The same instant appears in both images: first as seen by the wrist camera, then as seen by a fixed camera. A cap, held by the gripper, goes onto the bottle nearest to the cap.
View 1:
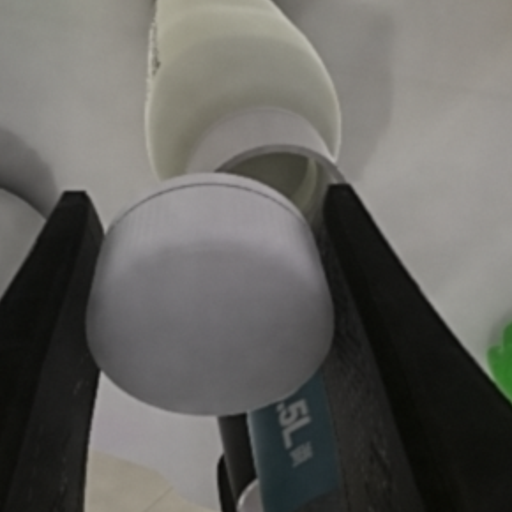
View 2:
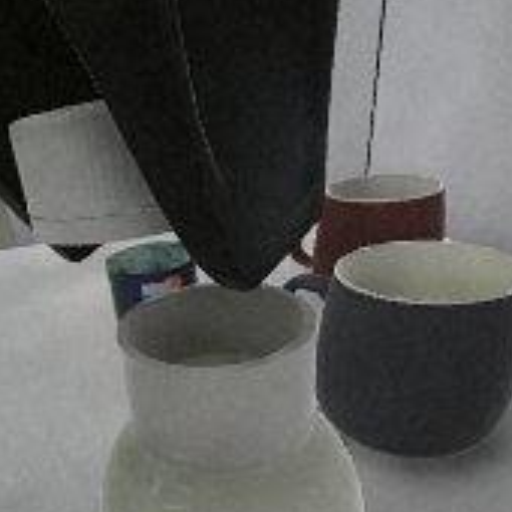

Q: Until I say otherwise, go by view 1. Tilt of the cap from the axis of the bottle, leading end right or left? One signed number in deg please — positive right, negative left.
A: 4
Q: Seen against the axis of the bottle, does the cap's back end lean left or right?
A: left
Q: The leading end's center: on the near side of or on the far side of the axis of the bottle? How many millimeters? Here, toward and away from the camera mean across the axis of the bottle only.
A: 3.6 mm to the near side
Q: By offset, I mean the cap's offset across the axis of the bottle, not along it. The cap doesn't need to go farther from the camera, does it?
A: Yes, it does.
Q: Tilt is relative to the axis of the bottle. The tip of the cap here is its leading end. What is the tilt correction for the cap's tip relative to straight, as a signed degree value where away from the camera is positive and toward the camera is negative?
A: -2°
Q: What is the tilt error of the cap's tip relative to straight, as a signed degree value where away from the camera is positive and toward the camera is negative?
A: +2°
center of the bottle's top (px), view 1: (272, 217)
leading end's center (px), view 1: (208, 269)
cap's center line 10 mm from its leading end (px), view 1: (209, 306)
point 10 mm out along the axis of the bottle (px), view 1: (282, 245)
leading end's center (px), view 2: (145, 212)
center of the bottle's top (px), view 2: (212, 319)
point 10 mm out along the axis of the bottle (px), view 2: (208, 263)
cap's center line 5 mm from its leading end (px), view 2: (140, 182)
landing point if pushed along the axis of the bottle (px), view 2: (156, 299)
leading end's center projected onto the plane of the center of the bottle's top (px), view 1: (201, 220)
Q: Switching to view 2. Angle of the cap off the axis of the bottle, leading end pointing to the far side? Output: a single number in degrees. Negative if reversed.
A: -4
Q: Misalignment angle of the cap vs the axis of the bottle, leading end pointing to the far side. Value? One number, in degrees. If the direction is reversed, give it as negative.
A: -4
